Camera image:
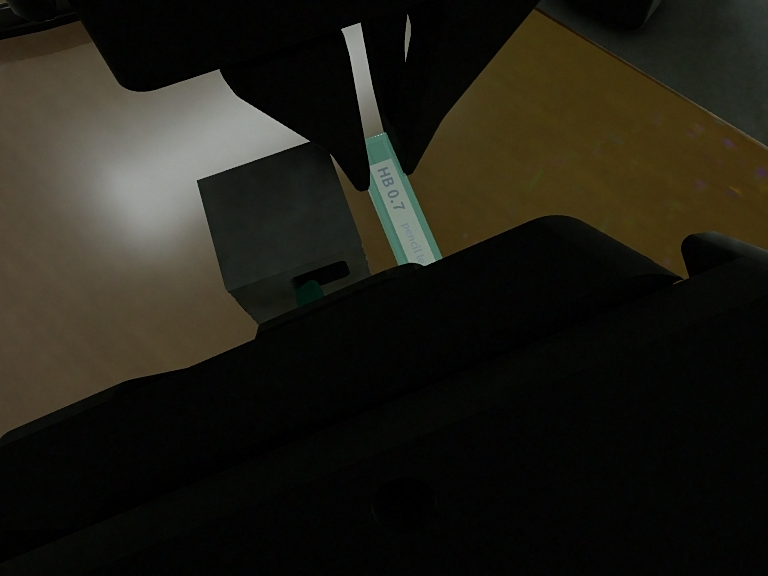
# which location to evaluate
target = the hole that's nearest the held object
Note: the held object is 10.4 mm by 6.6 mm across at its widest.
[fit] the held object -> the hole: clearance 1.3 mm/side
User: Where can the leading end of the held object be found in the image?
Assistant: [306, 285]
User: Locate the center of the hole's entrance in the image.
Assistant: [320, 276]
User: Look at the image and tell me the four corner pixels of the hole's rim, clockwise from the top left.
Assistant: [288, 279], [345, 259], [351, 274], [297, 293]
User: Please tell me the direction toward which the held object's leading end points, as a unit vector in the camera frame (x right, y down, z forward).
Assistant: [-0.32, -0.87, 0.38]
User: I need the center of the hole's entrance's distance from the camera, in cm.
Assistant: 14.8 cm
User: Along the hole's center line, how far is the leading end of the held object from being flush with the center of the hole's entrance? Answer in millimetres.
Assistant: 0 mm
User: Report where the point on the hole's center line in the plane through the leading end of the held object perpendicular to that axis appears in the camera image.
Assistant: [321, 278]
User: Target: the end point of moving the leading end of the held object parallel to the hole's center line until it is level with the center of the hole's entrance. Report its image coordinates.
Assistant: [305, 284]
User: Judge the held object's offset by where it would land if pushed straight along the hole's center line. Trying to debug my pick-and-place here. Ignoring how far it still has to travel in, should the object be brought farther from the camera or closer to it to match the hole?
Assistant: Closer
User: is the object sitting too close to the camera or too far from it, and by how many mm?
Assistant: too far from the camera, 1 mm
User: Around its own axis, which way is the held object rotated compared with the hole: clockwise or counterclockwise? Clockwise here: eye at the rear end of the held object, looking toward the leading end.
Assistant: counterclockwise
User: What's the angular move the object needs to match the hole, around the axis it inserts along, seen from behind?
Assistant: 32.4 degrees clockwise
